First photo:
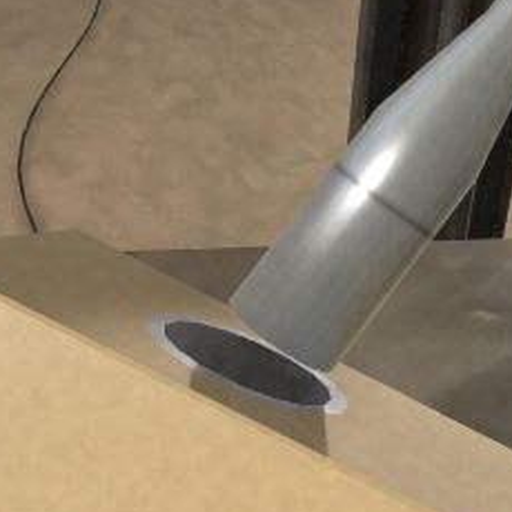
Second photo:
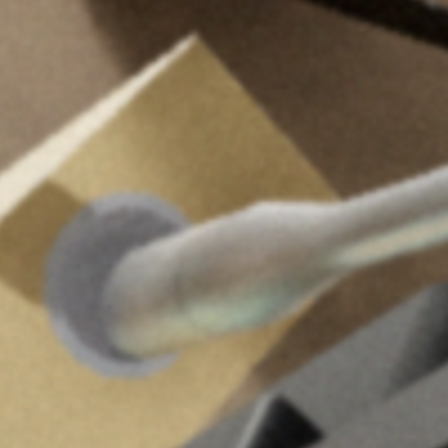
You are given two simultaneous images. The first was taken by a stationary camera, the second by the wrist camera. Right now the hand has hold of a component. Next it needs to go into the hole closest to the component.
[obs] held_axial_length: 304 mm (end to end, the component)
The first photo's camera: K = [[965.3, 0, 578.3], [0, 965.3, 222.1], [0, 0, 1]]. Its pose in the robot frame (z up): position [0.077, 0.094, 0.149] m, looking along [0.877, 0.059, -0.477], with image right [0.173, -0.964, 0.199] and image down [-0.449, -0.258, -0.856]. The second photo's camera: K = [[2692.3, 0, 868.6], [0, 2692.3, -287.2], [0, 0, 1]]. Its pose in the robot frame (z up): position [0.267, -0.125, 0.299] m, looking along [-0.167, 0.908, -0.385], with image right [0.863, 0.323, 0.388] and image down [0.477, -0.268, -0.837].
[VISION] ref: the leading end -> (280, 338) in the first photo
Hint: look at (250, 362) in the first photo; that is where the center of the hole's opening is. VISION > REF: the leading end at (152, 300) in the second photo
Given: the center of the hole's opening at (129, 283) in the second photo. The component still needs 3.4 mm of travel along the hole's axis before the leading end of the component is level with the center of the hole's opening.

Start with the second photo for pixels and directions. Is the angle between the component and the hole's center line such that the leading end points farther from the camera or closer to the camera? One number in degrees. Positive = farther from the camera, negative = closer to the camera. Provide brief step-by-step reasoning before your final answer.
Leading end at (152, 300)
50 mm back along its center line: (357, 228)
If it were straight, that would be at (370, 167)
The difference has a component of 39.7 px closer to the camera
At about 7.17 px/mm, that's 39.7 / 7.17 = 5.5 mm
Its tail end leans asin(5.5 / 50) = 6° that way, so its leading end points farther from the camera
Final answer: 6
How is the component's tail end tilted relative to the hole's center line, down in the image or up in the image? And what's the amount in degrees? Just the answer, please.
6 deg down
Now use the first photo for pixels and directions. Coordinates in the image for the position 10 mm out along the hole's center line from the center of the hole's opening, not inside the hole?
(288, 288)
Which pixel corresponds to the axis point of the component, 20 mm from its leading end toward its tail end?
(375, 205)
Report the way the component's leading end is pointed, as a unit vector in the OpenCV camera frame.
[-0.57, 0.82, -0.07]
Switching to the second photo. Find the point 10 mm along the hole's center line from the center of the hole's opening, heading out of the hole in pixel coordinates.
(168, 258)
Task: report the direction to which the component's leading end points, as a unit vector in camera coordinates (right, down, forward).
[-0.65, 0.32, 0.70]
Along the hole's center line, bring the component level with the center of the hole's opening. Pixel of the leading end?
(139, 308)
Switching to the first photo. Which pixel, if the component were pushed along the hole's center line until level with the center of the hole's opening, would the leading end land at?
(267, 362)
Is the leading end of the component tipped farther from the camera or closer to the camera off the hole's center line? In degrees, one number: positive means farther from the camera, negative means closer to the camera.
-3
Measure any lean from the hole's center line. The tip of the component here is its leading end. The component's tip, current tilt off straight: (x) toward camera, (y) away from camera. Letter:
x
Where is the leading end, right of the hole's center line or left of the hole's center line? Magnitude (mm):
1.8 mm right
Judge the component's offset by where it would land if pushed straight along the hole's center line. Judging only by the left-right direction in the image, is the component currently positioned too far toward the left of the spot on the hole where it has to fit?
No
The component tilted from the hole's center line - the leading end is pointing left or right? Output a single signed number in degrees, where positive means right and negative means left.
-8
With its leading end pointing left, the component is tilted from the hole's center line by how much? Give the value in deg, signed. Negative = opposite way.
8
